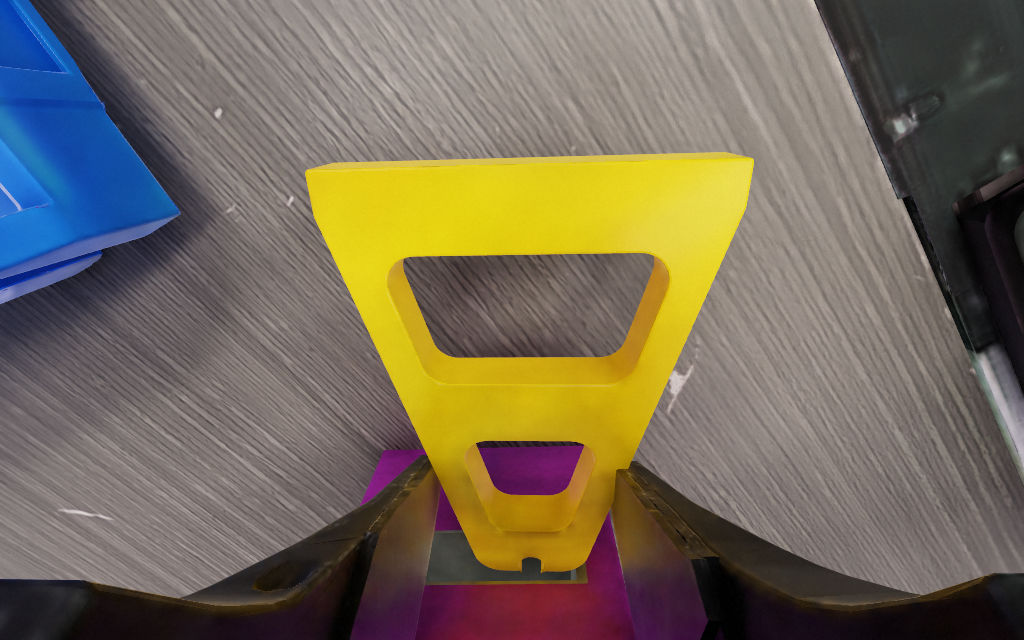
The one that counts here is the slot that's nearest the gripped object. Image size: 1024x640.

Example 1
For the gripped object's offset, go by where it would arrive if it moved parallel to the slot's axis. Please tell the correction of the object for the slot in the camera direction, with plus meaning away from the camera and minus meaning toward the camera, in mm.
+1.6 mm

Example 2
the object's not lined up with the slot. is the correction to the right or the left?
to the left

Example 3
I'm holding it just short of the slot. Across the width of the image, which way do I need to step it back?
To the left.

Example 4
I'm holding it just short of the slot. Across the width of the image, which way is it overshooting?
To the right.
